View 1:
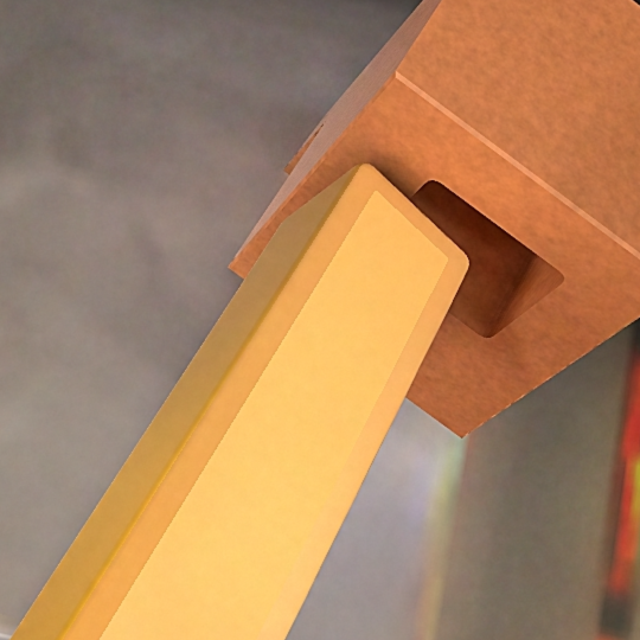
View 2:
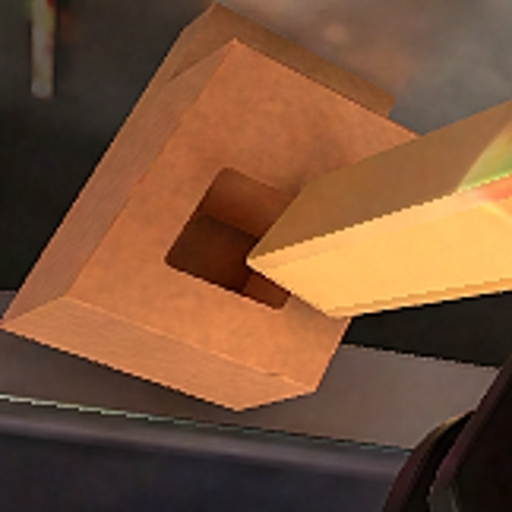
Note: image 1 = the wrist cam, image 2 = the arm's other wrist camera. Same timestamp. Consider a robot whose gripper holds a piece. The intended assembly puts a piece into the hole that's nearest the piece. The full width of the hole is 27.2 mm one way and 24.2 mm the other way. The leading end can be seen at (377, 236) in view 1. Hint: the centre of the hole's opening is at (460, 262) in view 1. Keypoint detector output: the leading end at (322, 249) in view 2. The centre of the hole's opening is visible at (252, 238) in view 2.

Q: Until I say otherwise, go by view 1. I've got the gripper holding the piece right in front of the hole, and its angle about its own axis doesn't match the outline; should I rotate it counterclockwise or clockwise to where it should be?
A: Rotate it 8.9° counterclockwise.
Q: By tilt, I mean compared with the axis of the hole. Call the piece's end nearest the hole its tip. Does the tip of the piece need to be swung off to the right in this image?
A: Yes.
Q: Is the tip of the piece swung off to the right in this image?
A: No.
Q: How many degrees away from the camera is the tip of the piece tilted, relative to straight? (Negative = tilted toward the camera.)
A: 4.1°
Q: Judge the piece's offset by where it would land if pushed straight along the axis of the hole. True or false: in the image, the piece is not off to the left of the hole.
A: False
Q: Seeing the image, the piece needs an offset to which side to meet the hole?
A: The right
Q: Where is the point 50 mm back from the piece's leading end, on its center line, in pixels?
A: (253, 453)
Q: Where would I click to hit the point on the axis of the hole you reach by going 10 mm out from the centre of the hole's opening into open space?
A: (436, 304)
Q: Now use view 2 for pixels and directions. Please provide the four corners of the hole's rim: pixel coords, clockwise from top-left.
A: (223, 164), (334, 215), (281, 312), (160, 263)
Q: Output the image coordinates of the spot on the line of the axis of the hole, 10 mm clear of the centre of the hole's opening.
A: (271, 230)
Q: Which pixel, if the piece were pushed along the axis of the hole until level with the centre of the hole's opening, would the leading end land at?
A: (315, 252)
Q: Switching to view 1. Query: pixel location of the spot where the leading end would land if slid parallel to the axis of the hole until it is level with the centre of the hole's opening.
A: (386, 221)
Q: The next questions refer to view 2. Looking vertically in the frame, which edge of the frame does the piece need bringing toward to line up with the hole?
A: The top edge
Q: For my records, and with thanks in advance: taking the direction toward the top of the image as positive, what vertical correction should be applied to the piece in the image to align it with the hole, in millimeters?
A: +8.5 mm
